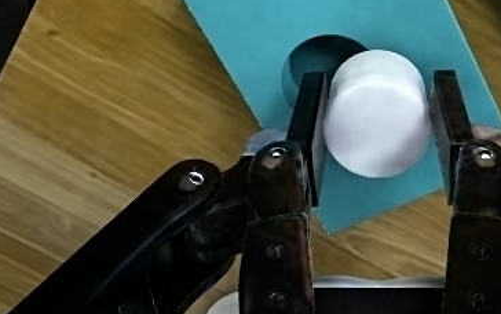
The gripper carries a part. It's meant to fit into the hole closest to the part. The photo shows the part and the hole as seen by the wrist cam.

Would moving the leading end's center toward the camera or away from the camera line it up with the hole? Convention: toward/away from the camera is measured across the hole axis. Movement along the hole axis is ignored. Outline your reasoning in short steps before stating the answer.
Leading end at (377, 94), hole at (331, 82)
Gap along the axis ≈ 1.1 mm
Pushed straight in, it lands at (377, 92)
Its miss has a component of 5.8 px away from the camera
Scale that way ≈ 2.53 px/mm
Offset = 5.8 / 2.53 = 2.3 mm
Answer: toward
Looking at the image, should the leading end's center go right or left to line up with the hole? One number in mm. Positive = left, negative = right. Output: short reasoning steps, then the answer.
Leading end at (377, 94), hole at (331, 82)
Gap along the axis ≈ 1.1 mm
Pushed straight in, it lands at (377, 92)
Its miss has a component of 46.9 px right
Scale that way ≈ 2.76 px/mm
Offset = 46.9 / 2.76 = 17.0 mm
Answer: 17.0
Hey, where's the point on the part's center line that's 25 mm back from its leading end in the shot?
(377, 131)
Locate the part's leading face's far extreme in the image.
(372, 136)
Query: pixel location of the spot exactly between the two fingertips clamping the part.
(377, 93)
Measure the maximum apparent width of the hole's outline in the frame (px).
101 px
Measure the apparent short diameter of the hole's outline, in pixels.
92 px
